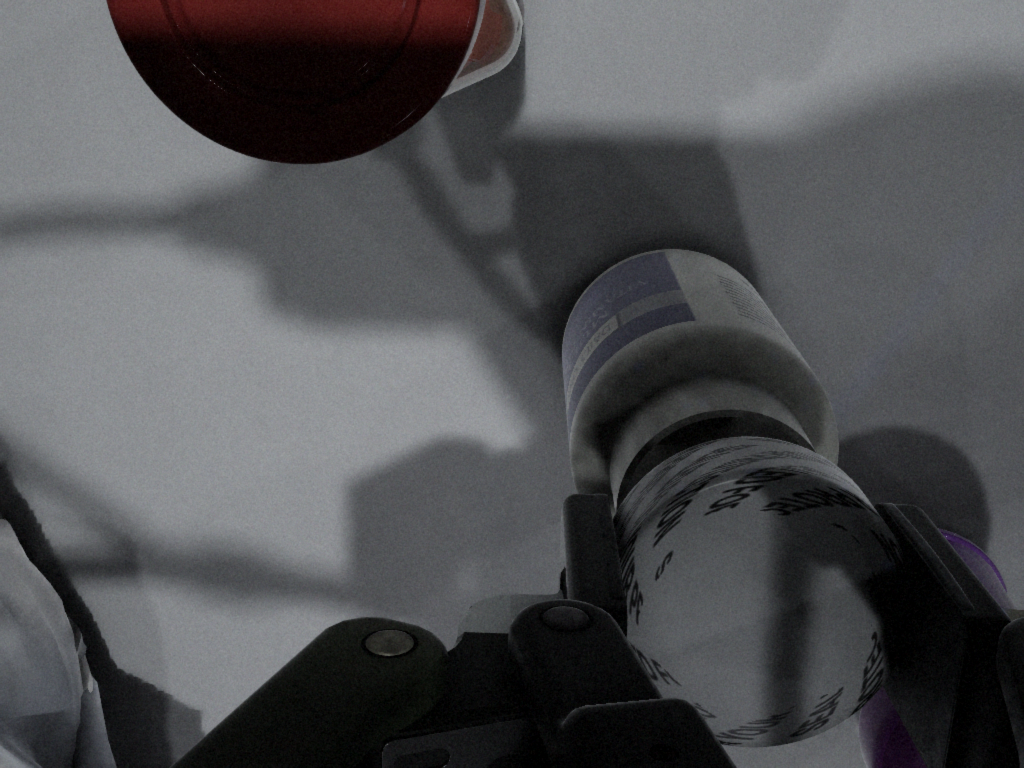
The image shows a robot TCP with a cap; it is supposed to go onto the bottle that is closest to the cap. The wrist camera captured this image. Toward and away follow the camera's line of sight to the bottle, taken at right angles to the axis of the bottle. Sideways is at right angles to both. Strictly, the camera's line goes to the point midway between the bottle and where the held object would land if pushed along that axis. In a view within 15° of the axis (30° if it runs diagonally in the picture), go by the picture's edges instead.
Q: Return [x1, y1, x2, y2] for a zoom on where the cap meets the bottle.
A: [510, 330, 910, 730]
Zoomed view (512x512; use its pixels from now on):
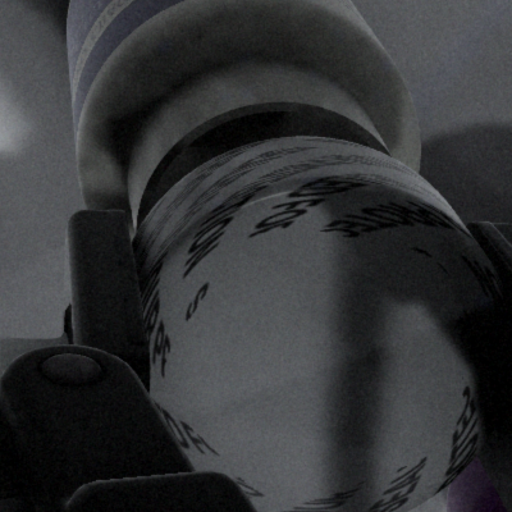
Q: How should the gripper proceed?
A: Tilt the cap's tail end 4° to the far side, pivoting on its leading end. Then guide it straight on.
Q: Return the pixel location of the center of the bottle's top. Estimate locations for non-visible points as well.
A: (273, 229)
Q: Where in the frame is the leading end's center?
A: (292, 299)
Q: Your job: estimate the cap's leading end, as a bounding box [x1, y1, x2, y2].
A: [118, 133, 470, 455]
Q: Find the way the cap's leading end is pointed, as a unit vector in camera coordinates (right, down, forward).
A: [0.02, -0.27, 0.96]
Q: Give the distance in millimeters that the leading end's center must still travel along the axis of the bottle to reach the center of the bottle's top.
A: 17.0 mm
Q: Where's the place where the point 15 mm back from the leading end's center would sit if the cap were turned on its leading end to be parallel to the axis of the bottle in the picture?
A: (317, 370)
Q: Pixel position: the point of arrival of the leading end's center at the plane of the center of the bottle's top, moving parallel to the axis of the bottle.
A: (269, 232)
